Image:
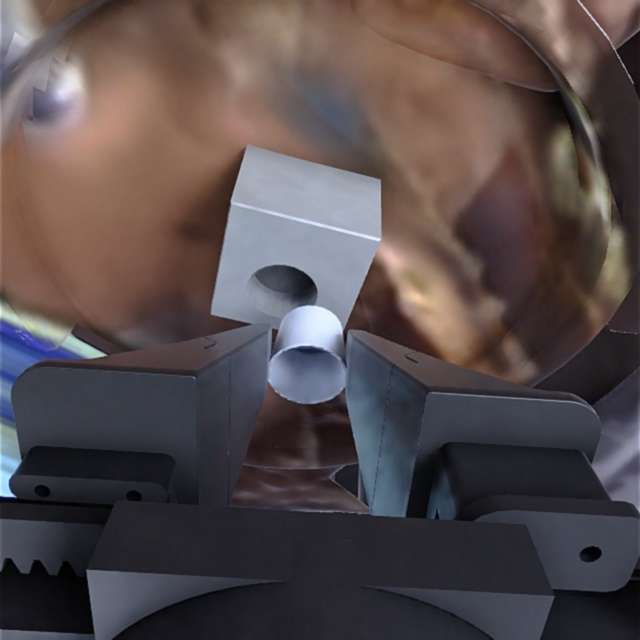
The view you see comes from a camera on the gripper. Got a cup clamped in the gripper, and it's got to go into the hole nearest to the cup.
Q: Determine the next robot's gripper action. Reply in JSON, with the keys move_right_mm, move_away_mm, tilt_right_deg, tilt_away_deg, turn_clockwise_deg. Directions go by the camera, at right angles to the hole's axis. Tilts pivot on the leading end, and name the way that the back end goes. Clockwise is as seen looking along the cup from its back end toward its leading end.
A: {"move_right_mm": -10.1, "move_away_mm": -0.7, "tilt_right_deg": 0, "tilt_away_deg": 7, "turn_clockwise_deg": 0}

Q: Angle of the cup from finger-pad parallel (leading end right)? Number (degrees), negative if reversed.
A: 2
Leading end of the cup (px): (311, 329)
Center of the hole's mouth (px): (282, 292)
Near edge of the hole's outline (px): (285, 265)
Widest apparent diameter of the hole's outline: 72 px
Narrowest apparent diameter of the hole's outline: 53 px
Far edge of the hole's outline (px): (279, 317)
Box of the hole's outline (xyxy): [246, 264, 317, 318]
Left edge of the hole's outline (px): (246, 287)
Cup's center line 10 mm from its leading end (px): (309, 352)
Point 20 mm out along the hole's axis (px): (274, 339)
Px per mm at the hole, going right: 3.3
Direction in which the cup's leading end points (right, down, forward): [0.05, -0.62, 0.79]
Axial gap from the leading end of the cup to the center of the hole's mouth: 13.3 mm
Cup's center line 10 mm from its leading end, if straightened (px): (308, 355)
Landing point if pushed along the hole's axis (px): (314, 298)
